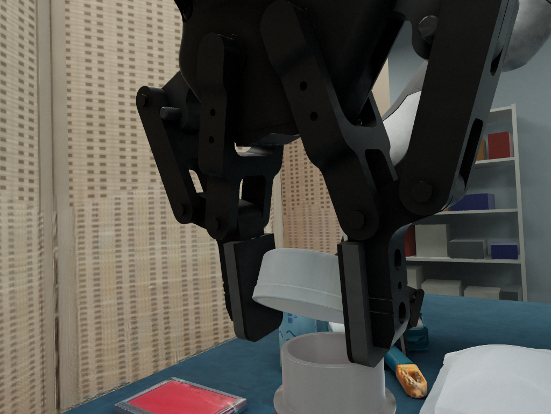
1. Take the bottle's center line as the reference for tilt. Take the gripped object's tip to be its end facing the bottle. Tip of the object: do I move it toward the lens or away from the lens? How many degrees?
Away from the lens, 21°
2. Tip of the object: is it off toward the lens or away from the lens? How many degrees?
Toward the lens, 21°
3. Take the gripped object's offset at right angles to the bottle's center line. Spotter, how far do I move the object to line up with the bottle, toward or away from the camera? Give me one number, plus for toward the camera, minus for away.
+3.9 mm
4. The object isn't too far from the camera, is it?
Yes, it is.
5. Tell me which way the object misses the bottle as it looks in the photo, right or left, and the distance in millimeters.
Left, 7.5 millimeters
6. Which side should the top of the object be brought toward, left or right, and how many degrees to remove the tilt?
Left, 13°
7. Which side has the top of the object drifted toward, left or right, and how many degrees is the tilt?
Right, 13°
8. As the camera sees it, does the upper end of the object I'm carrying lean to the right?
Yes
